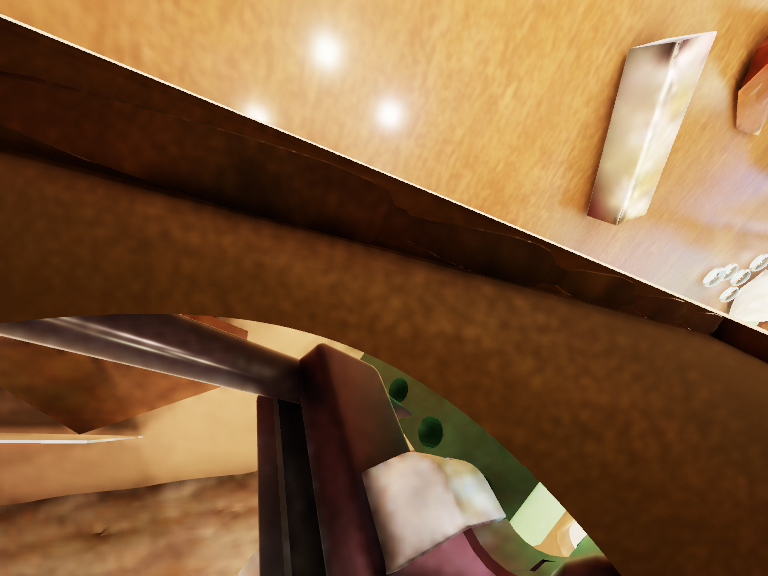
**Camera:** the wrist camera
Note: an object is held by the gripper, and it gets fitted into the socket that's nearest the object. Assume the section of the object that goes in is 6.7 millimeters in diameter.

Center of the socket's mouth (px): (430, 431)
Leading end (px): (409, 414)
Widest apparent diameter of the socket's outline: 33 px
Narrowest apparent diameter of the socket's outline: 25 px
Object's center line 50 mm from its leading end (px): (285, 377)
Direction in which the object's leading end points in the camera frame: [0.58, 0.46, 0.68]
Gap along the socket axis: 9 mm
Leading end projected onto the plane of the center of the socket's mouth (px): (425, 419)
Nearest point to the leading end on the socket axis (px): (413, 427)
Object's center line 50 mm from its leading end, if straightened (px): (271, 371)

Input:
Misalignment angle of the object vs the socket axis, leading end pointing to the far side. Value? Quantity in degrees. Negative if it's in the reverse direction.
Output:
7

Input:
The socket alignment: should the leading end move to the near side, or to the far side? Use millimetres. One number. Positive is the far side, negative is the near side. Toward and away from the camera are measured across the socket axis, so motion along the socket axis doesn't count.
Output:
-3

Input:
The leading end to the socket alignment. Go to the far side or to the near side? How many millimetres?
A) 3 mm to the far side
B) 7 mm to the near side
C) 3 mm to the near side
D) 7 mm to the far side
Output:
C
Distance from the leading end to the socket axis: 4 mm
